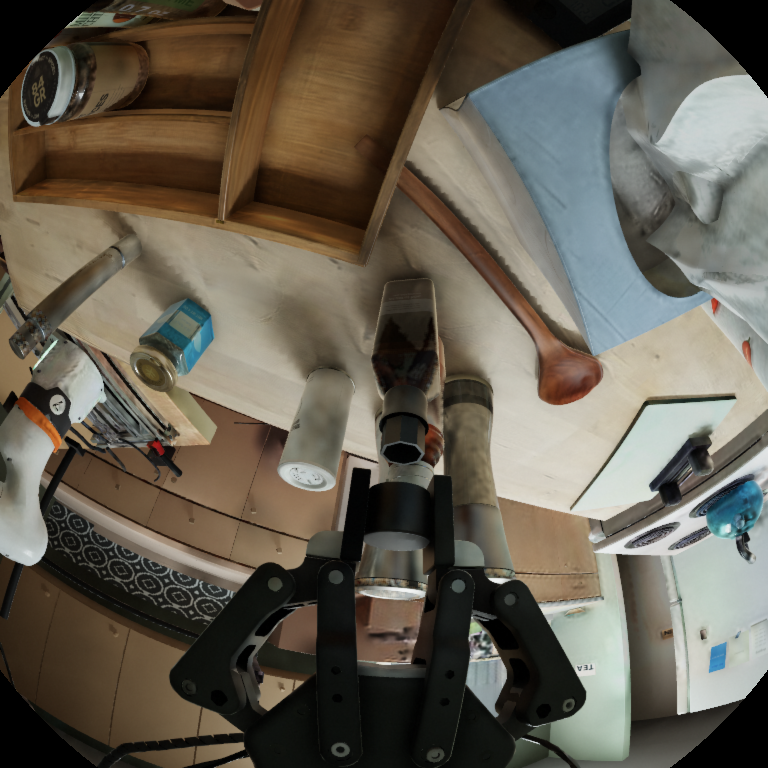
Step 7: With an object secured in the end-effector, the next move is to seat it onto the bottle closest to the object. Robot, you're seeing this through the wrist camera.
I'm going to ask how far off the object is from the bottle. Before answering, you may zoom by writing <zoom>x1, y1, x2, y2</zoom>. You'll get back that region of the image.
<zoom>280, 400, 490, 610</zoom>
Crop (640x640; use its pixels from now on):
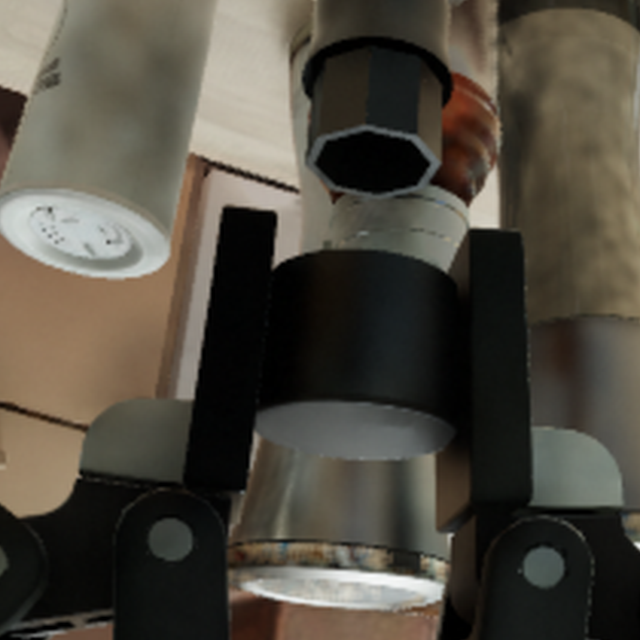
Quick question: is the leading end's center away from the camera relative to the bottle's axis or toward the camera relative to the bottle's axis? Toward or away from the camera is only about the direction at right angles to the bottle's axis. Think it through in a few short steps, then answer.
Leading end at (362, 291), bottle at (371, 164)
Gap along the axis ≈ 28.5 mm
Pushed straight on, it lands at (374, 121)
Its miss has a component of 43.3 px toward the camera
Scale that way ≈ 3.61 px/mm
Offset = 43.3 / 3.61 = 12.0 mm
Final answer: Toward
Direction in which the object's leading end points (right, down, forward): [0.09, -0.72, 0.69]
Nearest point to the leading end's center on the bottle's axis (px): (359, 327)
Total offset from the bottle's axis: 12.0 mm
